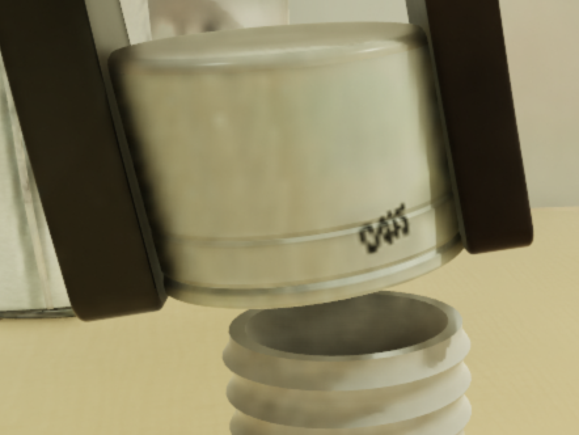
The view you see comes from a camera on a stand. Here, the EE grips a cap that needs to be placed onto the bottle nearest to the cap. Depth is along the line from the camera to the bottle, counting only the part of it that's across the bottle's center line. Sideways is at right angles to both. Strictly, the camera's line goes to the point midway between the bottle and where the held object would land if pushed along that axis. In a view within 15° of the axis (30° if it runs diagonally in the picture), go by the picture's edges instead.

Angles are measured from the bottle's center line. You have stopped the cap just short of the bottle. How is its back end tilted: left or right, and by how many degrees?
Left, 7°
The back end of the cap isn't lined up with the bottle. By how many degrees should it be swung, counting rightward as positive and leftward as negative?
+7°
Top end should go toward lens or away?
away
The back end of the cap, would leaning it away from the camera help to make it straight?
Yes
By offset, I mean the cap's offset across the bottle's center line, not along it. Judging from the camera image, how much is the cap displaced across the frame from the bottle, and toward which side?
2.7 mm toward the left
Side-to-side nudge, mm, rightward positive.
2.7 mm
